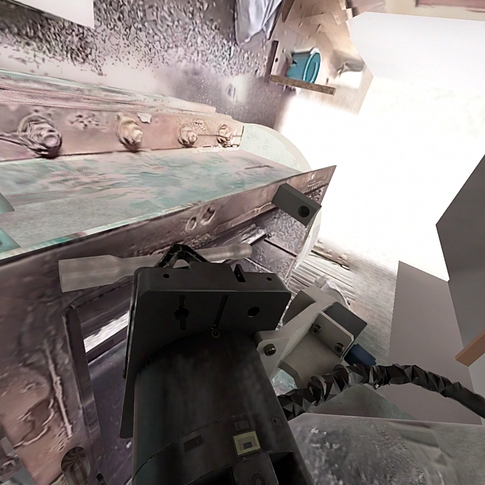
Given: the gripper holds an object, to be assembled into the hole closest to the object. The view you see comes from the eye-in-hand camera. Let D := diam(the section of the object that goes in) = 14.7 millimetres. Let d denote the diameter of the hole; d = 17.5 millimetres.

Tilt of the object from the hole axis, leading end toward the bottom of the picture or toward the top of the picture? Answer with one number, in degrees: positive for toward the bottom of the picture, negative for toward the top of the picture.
10
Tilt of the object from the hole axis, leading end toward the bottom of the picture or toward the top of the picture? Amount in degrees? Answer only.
10° down
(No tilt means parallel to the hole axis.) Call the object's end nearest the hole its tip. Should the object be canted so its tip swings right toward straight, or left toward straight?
Left
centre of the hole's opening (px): [303, 211]
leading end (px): [248, 249]
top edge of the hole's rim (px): [304, 205]
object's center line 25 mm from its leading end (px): [228, 252]
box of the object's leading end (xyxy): [244, 243, 253, 255]
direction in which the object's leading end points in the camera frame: [0.76, -0.08, 0.65]
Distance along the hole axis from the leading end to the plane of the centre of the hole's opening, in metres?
Hard to tell at this size: about 0.1260 to 0.1640 m. A closer look would settle it.
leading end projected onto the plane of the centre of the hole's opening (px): [303, 211]
